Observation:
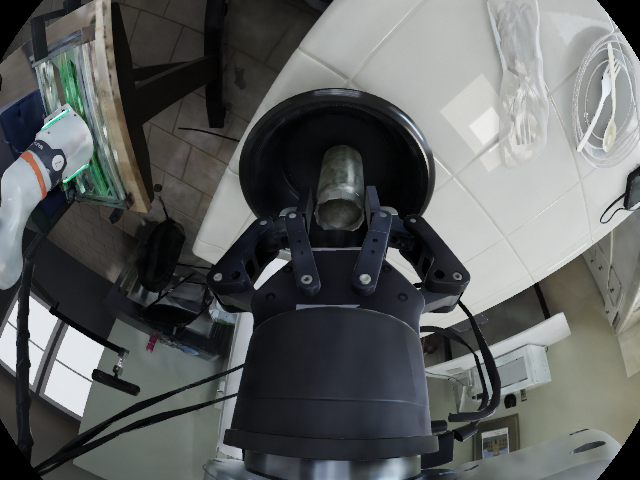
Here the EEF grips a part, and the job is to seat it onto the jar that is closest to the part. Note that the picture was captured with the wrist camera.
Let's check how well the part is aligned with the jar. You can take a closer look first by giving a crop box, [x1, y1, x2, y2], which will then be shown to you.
[270, 160, 390, 280]
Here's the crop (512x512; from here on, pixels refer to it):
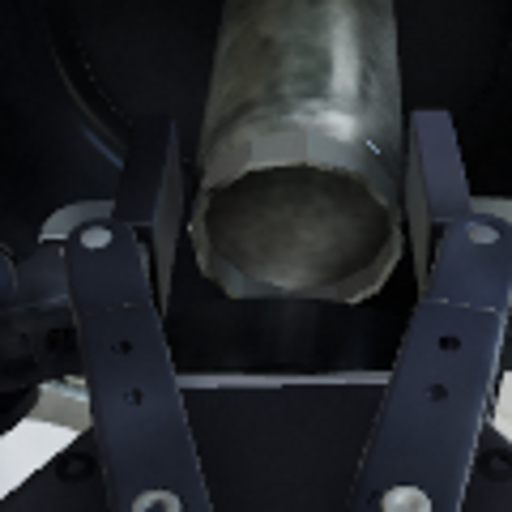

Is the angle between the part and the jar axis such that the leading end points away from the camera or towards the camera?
Towards

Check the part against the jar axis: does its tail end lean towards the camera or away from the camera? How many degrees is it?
Away, 26.5°

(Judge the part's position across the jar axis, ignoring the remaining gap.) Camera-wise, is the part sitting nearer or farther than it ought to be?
nearer

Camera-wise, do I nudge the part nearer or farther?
farther

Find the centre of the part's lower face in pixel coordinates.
(291, 340)

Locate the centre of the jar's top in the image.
(296, 242)

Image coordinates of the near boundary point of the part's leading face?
(295, 295)

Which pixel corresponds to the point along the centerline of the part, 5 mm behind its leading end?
(290, 369)

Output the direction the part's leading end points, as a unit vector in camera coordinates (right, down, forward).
[0.07, -0.96, 0.28]

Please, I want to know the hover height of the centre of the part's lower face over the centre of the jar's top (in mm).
26 mm

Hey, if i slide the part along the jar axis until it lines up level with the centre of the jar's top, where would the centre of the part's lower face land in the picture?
(297, 235)

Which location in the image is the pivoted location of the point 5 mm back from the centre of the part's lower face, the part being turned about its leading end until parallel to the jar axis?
(290, 362)
